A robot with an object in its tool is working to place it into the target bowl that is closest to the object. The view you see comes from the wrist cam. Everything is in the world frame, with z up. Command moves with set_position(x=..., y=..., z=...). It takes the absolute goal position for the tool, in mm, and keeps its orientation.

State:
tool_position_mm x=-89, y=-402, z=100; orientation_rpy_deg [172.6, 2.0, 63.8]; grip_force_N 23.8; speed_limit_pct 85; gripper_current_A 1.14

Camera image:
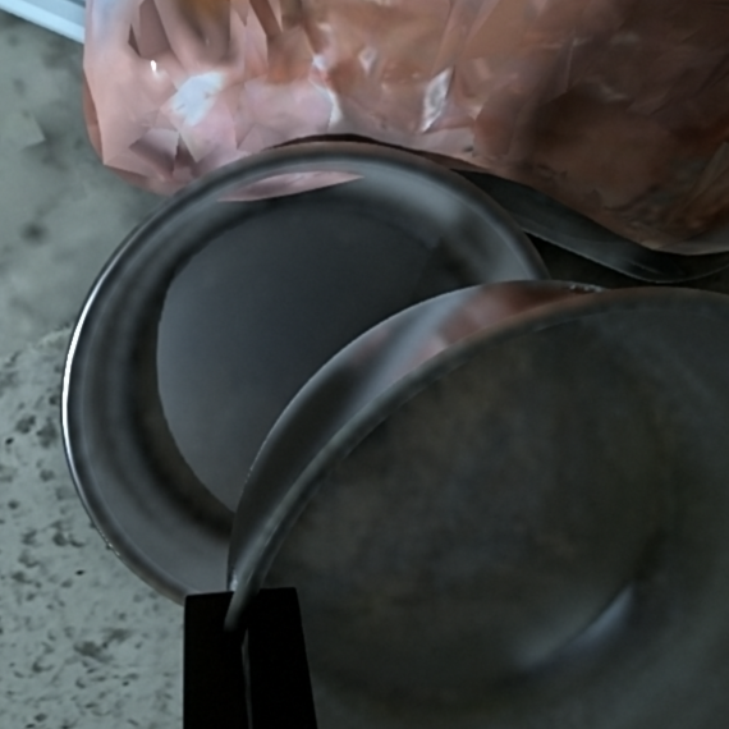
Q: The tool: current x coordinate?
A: -89

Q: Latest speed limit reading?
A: 85%
